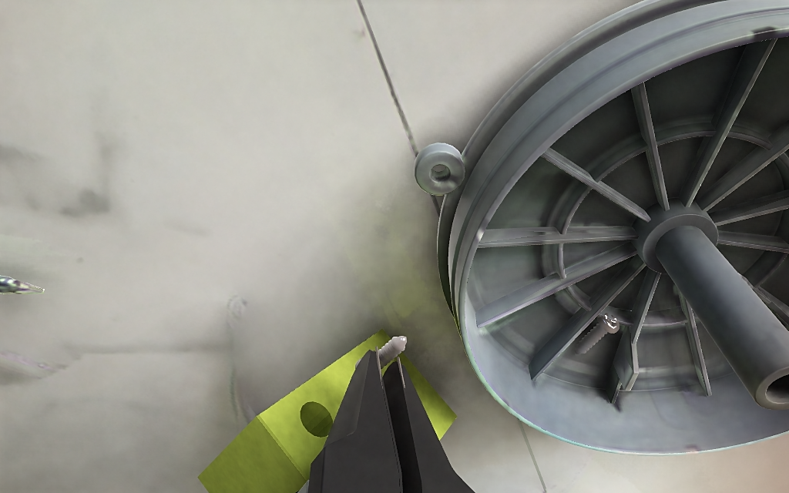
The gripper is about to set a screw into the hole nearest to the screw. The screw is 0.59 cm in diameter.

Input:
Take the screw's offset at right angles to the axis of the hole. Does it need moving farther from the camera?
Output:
No.
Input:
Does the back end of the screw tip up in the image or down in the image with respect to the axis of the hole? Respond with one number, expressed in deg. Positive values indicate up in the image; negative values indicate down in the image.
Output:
-1.3
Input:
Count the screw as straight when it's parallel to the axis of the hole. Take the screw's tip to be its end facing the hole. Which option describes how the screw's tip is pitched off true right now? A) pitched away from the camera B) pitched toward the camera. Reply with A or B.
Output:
A
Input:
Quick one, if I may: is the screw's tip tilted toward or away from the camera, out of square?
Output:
Away
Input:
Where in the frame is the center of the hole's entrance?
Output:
(316, 419)
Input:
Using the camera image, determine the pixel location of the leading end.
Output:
(364, 373)
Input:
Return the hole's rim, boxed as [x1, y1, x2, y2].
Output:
[300, 401, 333, 437]
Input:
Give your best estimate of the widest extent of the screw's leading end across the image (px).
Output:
28
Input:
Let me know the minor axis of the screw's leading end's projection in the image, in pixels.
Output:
19
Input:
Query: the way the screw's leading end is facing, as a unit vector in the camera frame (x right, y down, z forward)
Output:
[-0.59, 0.61, 0.53]
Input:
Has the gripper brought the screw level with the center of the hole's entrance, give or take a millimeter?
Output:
No
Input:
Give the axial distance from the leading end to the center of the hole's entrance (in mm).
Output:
13.6
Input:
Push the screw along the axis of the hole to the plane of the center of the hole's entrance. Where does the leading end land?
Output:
(329, 406)
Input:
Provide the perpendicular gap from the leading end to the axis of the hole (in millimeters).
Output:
5.6
